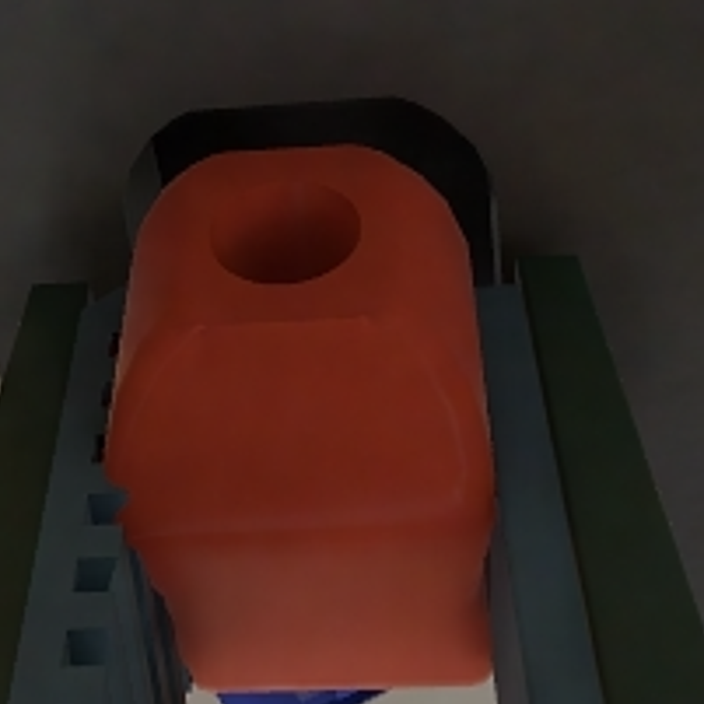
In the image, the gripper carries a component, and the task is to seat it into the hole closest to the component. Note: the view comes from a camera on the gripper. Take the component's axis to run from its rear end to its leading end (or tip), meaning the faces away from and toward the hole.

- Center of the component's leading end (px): (315, 370)
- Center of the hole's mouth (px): (326, 330)
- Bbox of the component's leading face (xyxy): [136, 144, 483, 559]
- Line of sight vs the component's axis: 46.3°
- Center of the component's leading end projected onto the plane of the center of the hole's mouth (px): (316, 335)
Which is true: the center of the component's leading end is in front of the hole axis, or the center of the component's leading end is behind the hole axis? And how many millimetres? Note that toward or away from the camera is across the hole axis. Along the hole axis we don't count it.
Behind, 0.5 mm
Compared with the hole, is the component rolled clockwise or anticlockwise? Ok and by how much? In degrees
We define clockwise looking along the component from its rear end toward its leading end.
Clockwise, 1.1°
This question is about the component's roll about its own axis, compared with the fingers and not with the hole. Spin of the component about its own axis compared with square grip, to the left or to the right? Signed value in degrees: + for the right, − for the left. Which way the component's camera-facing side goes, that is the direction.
-0.9
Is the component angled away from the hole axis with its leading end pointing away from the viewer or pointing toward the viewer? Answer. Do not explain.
Away
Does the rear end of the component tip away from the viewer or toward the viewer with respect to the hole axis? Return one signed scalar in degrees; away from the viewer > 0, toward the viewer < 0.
-3.3
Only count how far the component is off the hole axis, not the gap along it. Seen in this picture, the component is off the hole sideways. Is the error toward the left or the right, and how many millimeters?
Toward the left, 0.6 mm
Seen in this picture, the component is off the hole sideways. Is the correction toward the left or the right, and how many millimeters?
Toward the right, 0.6 mm
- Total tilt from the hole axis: 3.3°
